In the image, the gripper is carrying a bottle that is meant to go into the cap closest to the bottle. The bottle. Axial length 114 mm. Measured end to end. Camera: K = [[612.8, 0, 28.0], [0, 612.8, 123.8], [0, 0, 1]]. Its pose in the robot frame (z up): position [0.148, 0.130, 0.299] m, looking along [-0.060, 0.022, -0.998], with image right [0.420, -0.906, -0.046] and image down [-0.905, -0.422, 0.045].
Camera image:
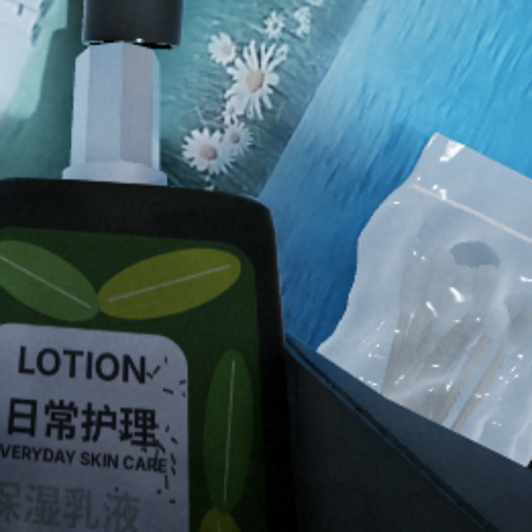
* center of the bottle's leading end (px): (117, 60)
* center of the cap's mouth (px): (131, 45)
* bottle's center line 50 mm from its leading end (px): (109, 321)
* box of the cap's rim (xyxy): [89, 41, 173, 49]
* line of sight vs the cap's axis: 85°
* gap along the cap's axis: 4 mm
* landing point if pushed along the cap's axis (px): (118, 40)
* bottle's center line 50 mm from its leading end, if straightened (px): (102, 305)

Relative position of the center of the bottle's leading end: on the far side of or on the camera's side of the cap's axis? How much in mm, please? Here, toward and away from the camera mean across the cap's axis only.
Hard to tell from this view: somewhere between 20 mm to the camera's side and 1 mm to the far side. I'd look again from closer, or from another side.

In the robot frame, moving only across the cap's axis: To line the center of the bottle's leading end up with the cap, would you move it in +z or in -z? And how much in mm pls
Hard to tell from this view: somewhere between 15 mm -z and 2 mm -z. A closer look or another angle would help.

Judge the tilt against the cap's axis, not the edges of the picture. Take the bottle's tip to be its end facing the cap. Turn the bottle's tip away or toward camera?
toward

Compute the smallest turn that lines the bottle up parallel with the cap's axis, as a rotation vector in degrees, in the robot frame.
[8, -21, 1]

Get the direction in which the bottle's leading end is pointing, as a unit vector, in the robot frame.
[0.86, 0.33, -0.38]
